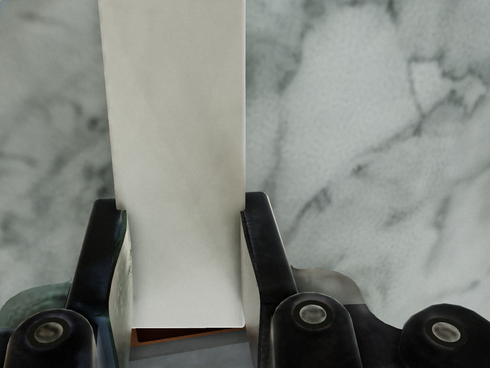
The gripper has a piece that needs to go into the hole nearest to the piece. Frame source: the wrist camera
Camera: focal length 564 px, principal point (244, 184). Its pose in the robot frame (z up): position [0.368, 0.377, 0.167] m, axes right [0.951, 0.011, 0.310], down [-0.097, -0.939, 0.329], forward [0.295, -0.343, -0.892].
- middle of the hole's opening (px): (188, 319)
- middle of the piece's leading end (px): (188, 312)
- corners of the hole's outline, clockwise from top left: (132, 312), (231, 298), (245, 326), (138, 342)
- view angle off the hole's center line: 57 deg
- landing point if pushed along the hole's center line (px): (189, 348)
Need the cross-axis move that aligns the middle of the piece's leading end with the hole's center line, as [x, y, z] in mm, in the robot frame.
[2.5, 0.0, -12.3]
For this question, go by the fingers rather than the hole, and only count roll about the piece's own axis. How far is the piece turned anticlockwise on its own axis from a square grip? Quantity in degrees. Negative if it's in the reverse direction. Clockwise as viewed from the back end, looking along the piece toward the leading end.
-6
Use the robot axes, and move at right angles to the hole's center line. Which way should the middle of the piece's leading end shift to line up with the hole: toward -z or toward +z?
-z
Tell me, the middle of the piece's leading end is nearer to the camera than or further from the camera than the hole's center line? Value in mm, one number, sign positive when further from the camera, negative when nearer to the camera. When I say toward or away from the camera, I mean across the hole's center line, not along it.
-12.6
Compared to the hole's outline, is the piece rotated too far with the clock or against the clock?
with
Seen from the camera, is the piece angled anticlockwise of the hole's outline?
No
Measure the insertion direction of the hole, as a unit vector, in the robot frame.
[0.00, -1.00, 0.00]
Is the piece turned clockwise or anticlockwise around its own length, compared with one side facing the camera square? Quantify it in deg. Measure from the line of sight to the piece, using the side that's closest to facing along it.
clockwise, 6 deg
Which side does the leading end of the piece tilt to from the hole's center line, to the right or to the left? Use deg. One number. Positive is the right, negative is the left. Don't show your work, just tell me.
1
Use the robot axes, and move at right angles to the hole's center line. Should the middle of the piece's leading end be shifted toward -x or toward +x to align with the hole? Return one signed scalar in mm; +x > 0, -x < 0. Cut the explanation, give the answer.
2.5
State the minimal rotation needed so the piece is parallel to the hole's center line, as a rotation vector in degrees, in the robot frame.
[-1, 0, -1]
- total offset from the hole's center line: 12.6 mm
